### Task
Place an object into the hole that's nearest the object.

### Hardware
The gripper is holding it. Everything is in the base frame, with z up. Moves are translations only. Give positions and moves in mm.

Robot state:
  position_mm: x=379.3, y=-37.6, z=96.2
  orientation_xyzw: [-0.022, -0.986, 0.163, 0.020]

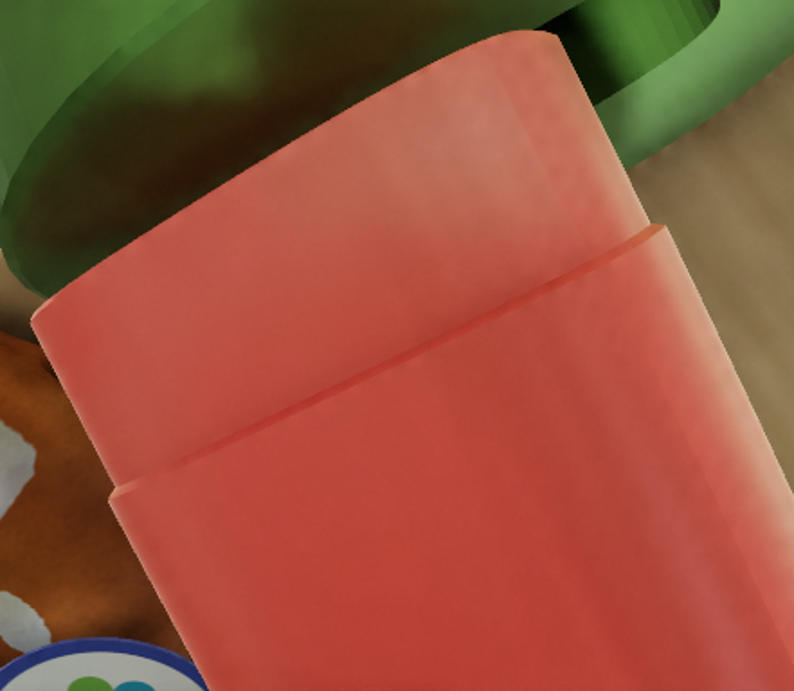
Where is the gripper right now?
x=379.3, y=-37.6, z=96.2

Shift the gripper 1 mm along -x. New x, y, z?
x=378.3, y=-37.6, z=96.2
